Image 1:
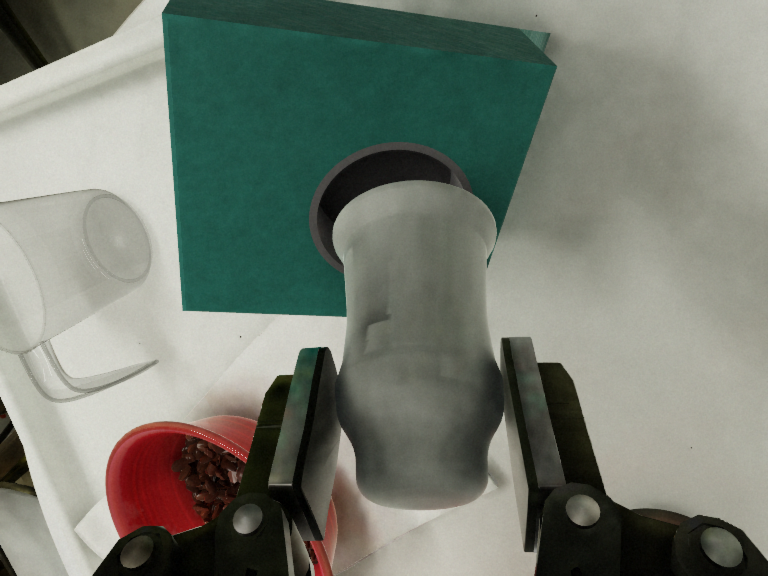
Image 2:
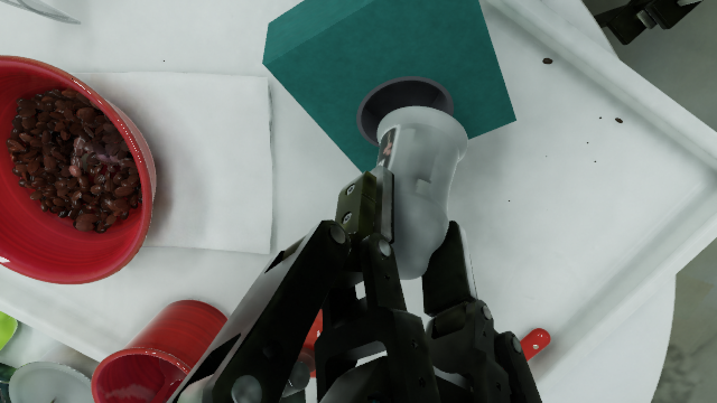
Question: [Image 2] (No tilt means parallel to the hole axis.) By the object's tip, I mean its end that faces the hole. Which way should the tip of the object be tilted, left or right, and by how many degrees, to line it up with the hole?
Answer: Left, 19 degrees

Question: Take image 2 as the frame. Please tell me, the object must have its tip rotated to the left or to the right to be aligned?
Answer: To the left.

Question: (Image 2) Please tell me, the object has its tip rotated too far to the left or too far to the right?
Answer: Too far to the right.

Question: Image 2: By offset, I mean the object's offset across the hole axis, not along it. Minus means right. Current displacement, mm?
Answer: -6 mm
